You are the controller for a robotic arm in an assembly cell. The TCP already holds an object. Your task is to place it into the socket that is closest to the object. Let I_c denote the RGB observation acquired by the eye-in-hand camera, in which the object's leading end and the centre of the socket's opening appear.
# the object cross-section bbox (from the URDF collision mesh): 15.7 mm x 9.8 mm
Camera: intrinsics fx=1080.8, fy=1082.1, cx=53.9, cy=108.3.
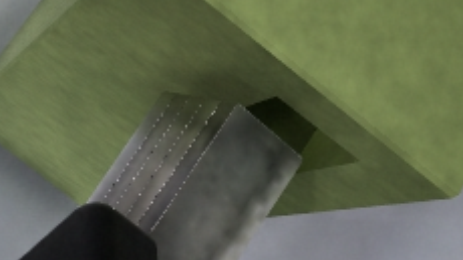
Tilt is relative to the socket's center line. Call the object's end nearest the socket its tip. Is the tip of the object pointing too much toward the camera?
Yes
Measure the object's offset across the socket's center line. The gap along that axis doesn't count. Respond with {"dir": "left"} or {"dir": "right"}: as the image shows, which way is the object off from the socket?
{"dir": "left"}
